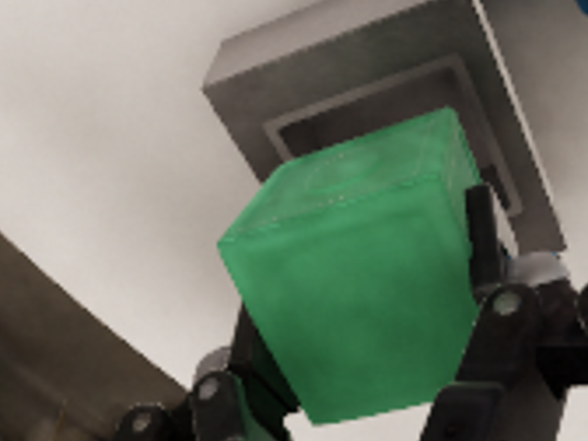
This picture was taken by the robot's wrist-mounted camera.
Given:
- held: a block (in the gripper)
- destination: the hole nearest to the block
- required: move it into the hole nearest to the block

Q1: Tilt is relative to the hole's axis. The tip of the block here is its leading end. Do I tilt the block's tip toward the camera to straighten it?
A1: Yes.
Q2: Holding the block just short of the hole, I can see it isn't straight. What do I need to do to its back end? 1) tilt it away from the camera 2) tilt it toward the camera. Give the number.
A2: 1
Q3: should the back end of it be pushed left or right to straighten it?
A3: right
